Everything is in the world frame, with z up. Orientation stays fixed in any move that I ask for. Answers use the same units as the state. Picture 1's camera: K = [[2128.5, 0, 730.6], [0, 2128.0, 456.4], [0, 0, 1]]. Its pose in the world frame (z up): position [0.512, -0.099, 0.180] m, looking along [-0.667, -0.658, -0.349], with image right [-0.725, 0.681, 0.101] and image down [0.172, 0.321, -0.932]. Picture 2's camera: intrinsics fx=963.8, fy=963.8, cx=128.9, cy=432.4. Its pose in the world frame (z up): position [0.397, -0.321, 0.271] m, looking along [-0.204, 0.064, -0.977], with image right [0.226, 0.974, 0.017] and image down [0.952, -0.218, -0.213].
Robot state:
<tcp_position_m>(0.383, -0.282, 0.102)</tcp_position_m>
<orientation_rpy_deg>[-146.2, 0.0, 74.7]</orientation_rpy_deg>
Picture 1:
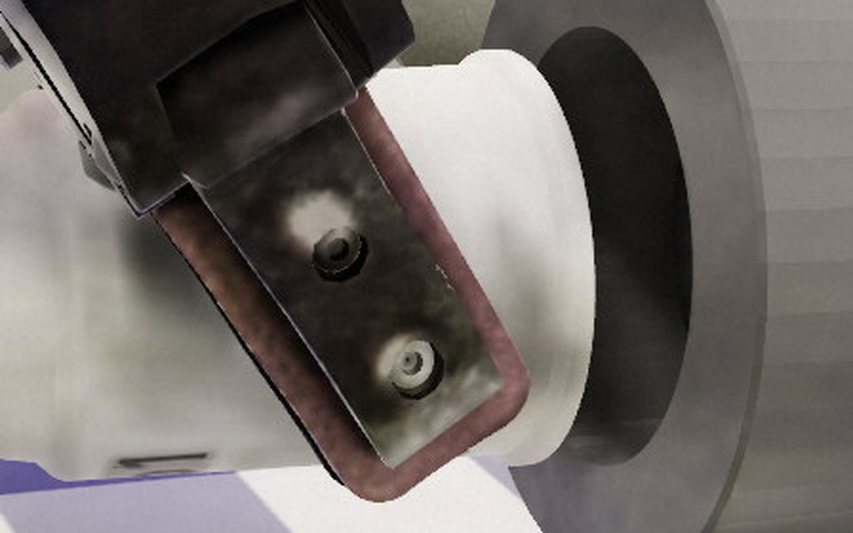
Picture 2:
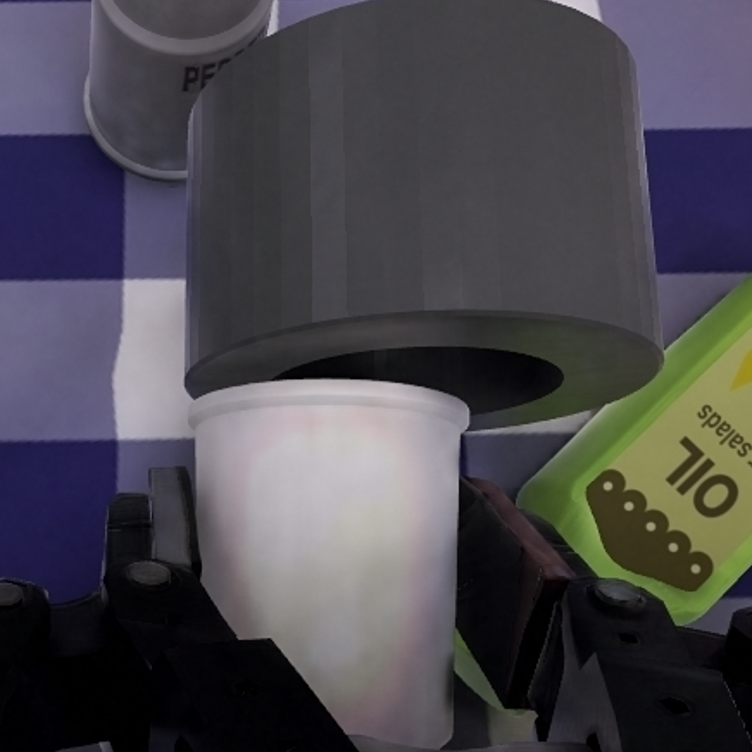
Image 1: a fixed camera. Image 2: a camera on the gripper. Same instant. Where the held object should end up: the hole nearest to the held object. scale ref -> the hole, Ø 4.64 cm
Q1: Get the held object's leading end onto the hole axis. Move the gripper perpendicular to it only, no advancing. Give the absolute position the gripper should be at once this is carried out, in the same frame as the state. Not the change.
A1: (0.386, -0.270, 0.107)

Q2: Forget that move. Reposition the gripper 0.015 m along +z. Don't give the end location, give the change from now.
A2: (0.000, 0.000, 0.015)
